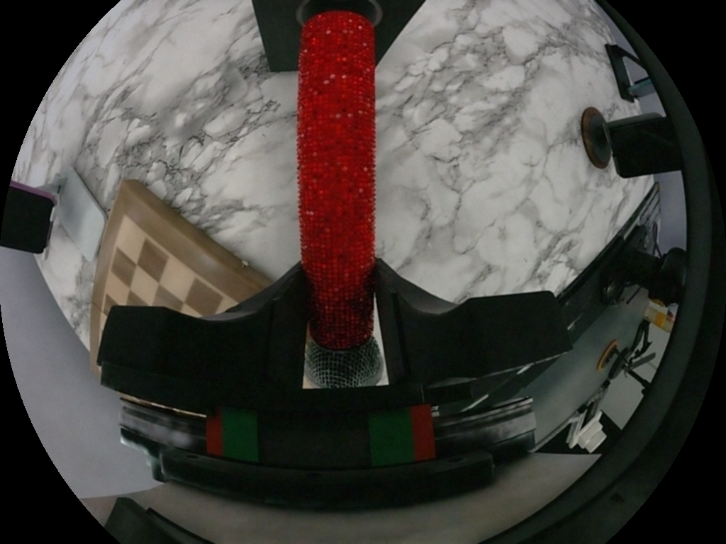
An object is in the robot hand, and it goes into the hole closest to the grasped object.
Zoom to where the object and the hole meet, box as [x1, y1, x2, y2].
[220, 0, 560, 340]
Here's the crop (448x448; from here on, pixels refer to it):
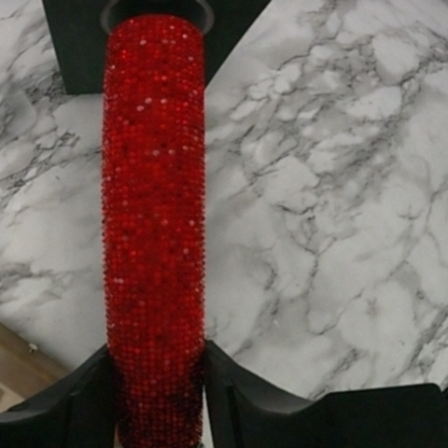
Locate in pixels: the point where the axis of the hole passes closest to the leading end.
[156, 34]
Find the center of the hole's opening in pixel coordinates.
[156, 20]
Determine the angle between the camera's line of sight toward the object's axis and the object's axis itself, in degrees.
54
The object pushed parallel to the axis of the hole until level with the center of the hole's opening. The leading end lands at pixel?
[156, 22]
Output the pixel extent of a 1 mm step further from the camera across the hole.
1.3
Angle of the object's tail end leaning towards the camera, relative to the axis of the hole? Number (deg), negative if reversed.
-1
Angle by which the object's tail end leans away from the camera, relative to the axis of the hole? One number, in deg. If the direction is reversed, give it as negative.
1
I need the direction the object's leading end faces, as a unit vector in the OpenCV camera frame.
[0.00, -0.94, -0.34]
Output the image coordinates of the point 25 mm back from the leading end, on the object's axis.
[154, 83]
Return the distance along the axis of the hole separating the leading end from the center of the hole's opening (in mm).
9.0
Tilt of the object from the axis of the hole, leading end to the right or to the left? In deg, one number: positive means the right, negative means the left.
0
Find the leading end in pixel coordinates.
[155, 37]
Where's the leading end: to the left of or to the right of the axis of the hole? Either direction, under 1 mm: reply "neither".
neither
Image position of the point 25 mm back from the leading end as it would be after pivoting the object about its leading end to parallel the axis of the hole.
[153, 82]
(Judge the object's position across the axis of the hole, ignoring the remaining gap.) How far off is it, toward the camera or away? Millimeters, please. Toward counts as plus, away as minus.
-2.0 mm
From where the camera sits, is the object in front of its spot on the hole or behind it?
behind
